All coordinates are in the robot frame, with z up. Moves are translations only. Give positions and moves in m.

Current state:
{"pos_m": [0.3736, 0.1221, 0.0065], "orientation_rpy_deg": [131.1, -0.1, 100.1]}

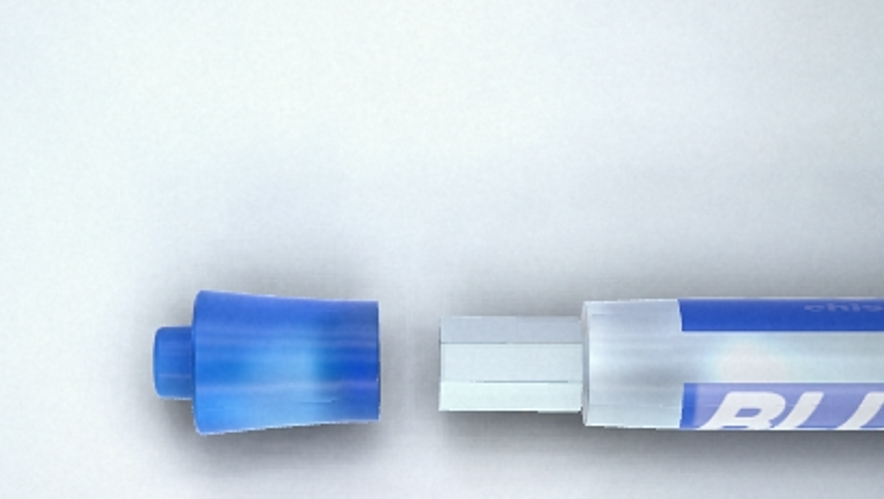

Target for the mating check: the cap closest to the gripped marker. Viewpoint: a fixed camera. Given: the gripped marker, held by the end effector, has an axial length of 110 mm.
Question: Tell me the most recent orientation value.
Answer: [131.1, -0.1, 100.1]
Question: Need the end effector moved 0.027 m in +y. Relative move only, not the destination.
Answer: [0.0000, 0.0270, 0.0000]
